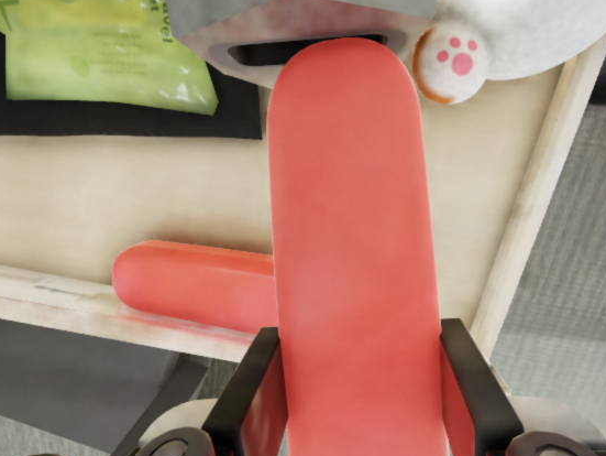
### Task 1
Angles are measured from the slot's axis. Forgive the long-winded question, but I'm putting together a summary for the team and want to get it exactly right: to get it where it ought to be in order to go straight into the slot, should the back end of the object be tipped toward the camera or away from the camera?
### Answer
Away

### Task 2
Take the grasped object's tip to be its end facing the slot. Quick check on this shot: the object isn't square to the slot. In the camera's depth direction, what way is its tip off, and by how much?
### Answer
Away from the camera, 7.1°

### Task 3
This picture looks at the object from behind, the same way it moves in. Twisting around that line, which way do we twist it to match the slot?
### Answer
Clockwise.

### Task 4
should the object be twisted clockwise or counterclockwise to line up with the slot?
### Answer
clockwise

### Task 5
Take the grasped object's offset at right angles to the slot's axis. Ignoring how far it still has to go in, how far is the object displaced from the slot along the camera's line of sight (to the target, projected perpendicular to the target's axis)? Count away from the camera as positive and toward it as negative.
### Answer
-3 mm

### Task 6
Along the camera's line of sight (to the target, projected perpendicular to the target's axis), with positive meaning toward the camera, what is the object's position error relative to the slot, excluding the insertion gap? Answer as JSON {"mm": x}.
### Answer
{"mm": 3}

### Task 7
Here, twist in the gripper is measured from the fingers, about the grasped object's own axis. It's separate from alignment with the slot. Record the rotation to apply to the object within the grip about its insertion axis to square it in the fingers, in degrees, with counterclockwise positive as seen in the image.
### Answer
-1.6°

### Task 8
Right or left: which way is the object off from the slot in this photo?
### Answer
It's off to the right.

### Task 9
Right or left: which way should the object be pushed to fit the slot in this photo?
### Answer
It should be pushed to the left.
